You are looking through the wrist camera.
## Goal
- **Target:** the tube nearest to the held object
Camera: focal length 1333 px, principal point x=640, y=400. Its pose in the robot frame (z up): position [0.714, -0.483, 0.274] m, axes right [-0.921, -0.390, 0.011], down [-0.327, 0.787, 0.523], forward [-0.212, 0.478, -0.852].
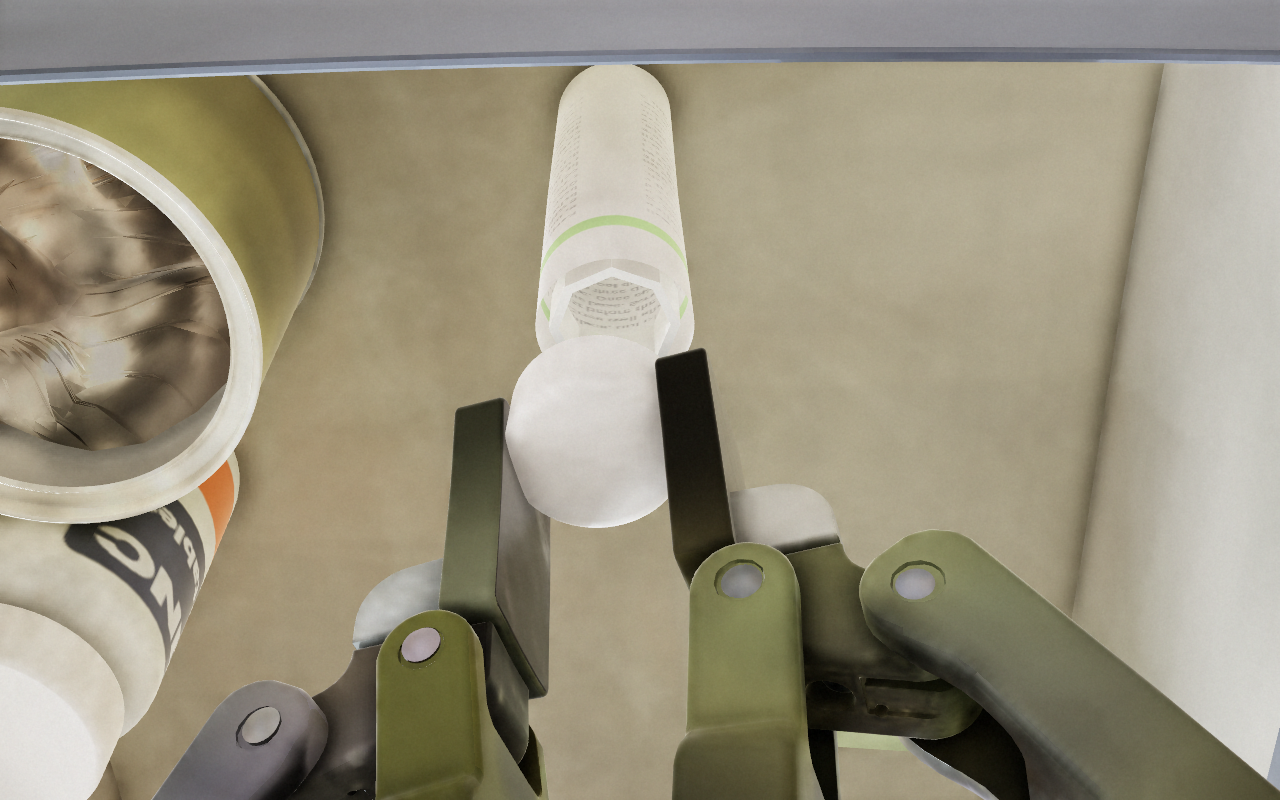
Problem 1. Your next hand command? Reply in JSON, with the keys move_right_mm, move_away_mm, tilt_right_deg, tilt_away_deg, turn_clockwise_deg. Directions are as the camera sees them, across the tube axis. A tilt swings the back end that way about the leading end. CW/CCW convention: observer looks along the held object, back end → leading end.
{"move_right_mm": 2.1, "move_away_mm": -5.5, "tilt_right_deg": 1, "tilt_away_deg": 5, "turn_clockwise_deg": 0}
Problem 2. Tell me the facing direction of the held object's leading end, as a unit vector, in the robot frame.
[-0.05, 0.08, -1.00]
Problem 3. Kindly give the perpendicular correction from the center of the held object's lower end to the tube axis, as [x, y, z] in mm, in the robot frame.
[0.0, -5.9, 0.0]
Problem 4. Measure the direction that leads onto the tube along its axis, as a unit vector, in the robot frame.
[0.00, 0.00, -1.00]
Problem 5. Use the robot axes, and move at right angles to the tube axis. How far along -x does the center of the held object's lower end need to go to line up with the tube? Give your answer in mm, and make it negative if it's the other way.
0.0
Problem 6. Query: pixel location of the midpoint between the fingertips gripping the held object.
x=602, y=424
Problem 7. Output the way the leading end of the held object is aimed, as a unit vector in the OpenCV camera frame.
[0.00, -0.44, 0.90]
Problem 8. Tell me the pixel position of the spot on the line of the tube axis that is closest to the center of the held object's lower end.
x=614, y=377
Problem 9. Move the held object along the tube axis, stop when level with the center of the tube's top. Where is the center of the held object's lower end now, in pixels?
x=599, y=358
